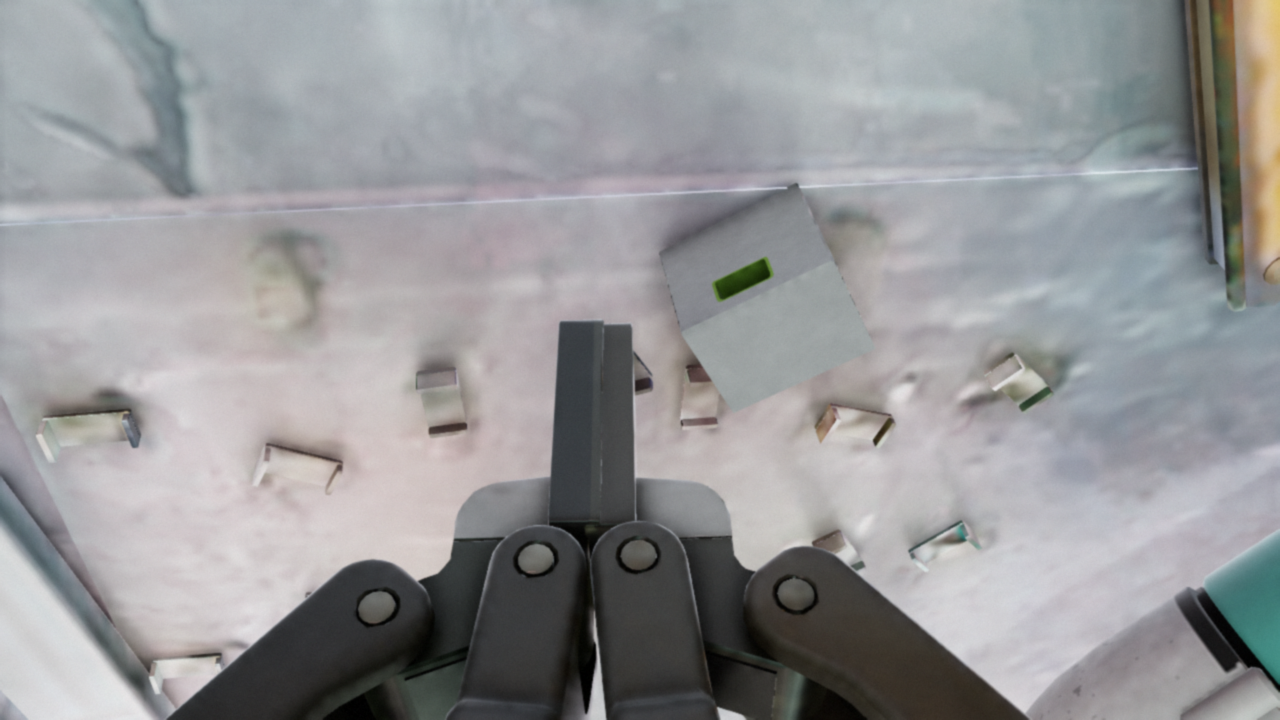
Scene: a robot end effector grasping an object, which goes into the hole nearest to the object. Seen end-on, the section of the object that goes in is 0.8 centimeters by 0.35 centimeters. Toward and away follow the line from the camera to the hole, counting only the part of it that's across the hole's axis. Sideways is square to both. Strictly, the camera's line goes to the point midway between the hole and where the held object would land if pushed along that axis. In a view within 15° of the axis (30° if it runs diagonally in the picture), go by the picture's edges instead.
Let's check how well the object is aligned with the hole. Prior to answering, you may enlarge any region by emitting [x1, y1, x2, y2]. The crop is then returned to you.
[410, 240, 800, 630]
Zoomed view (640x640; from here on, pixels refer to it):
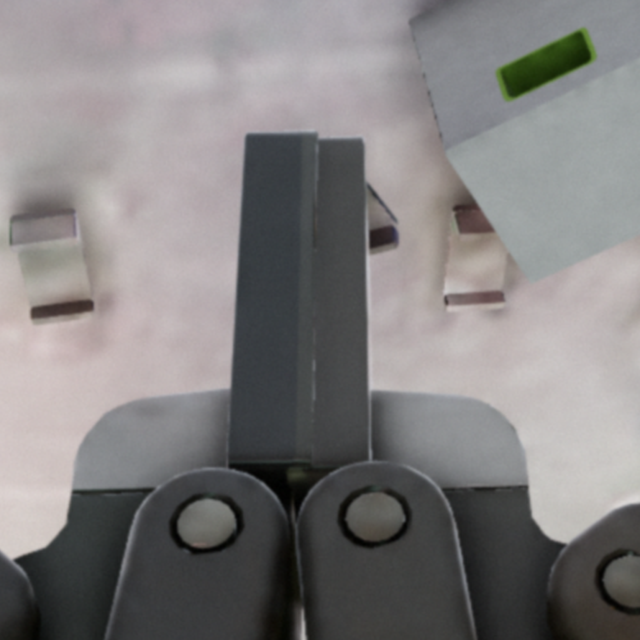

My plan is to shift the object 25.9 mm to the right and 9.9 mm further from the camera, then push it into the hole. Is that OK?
Not yet. Swing the object's rear end 8° further from the camera, pivoting on its leading end. Twist it 13° anticlockwise, as seen from its rear end. Then make that move, and guide it straight in.

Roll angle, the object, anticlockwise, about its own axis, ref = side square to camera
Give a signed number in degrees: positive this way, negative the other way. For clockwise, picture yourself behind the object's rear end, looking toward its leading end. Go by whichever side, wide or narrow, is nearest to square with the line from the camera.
-32

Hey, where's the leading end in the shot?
(363, 243)

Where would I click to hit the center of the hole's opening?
(545, 64)

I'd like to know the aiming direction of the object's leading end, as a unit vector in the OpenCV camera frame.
[0.41, 0.52, 0.75]

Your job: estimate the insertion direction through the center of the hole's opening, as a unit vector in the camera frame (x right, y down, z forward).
[0.44, 0.61, 0.66]

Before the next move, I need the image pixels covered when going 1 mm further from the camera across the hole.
6.2

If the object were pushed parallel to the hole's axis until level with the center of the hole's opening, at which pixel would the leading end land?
(371, 253)
